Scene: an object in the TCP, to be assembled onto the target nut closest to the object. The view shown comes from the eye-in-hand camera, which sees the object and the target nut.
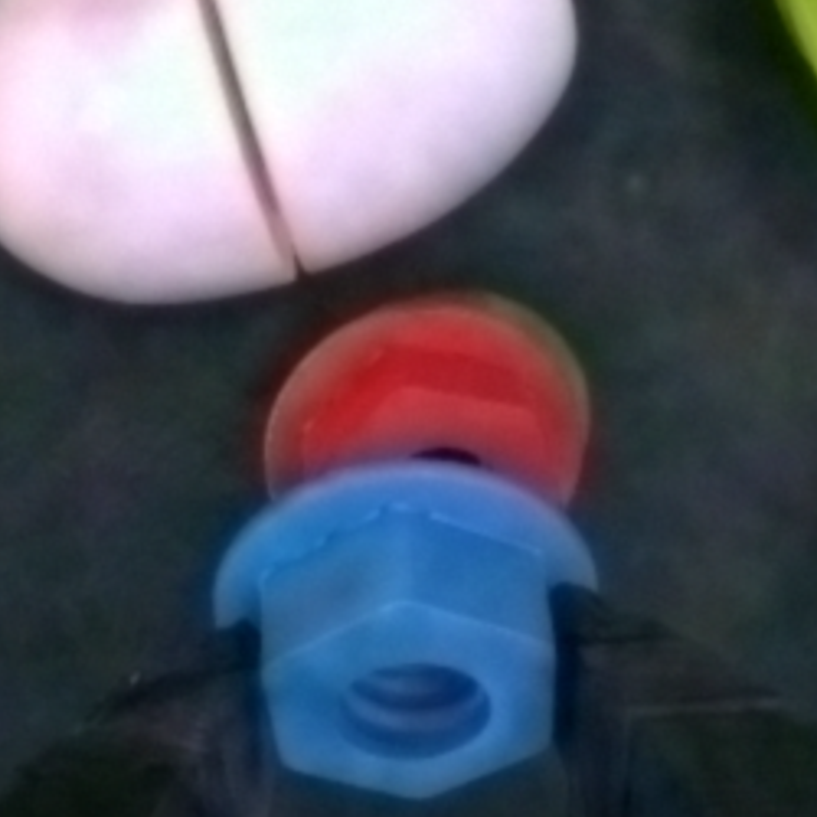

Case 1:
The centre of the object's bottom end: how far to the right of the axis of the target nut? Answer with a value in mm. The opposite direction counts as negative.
-5
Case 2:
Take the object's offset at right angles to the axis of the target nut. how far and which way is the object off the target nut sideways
5 mm left
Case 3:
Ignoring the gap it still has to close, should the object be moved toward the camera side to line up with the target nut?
Yes
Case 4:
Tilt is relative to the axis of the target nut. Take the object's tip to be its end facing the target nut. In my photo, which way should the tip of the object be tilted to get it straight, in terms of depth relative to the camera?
Away from the camera
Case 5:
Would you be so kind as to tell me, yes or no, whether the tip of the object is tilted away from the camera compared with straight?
No
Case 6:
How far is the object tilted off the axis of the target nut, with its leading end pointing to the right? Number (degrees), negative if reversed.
5.9
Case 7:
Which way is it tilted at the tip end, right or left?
right
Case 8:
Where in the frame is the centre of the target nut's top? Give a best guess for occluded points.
(441, 509)
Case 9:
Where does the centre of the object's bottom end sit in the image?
(405, 598)
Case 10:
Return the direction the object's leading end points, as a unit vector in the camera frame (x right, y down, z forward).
[-0.02, -0.72, 0.70]
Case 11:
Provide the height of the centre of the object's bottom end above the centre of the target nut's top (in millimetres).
12 mm
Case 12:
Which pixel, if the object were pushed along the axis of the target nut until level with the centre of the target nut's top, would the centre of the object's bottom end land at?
(391, 530)
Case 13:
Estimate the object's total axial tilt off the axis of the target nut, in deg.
14.9°
